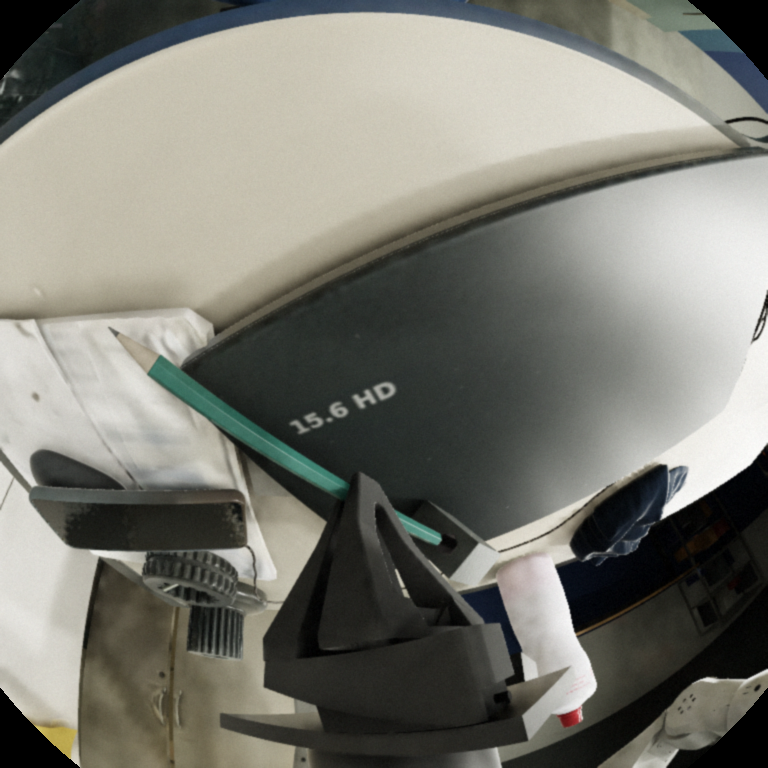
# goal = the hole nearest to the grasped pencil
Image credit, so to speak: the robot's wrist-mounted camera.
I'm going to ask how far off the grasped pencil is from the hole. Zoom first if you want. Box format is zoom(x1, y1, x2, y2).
zoom(380, 510, 480, 610)
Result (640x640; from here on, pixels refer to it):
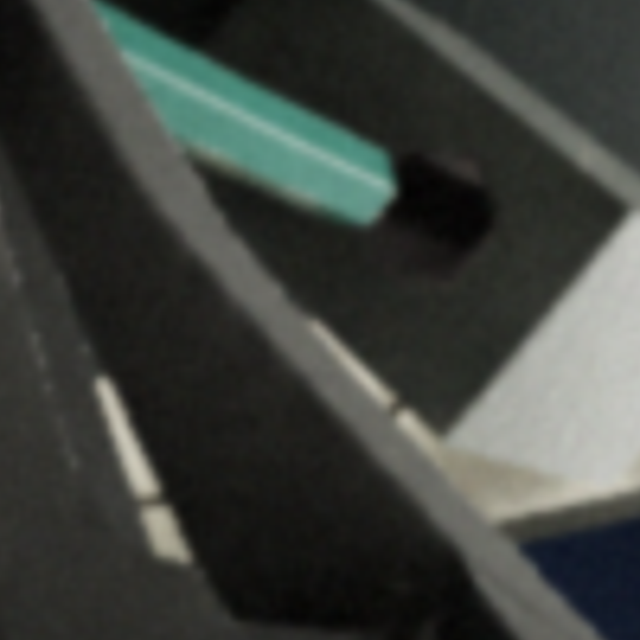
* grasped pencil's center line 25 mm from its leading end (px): x=204, y=112
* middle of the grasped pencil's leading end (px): x=363, y=189

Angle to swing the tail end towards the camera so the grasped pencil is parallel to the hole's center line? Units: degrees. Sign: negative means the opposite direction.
0
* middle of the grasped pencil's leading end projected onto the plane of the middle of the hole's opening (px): x=412, y=211
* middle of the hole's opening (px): x=429, y=215
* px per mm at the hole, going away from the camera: 9.5

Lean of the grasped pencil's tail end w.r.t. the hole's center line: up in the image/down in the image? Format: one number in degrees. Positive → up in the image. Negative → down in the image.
0

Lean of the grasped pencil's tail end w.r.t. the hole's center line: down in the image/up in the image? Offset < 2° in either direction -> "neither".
neither
